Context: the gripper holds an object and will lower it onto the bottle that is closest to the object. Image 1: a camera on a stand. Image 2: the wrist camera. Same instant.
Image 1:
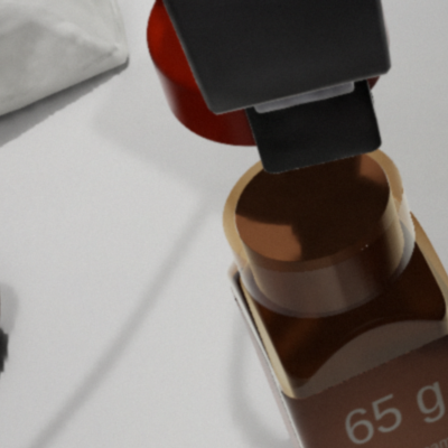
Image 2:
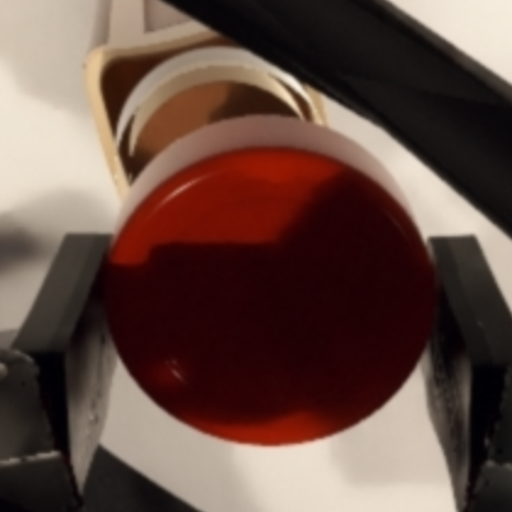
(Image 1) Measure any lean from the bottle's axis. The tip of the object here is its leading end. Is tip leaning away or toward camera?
away
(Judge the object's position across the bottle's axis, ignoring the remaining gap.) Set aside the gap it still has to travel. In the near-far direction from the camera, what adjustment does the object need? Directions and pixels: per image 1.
Move it nearer the camera.
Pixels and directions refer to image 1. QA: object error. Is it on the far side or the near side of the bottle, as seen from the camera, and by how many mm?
Far side, 3 mm
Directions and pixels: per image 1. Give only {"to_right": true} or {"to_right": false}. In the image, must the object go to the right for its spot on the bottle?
{"to_right": false}
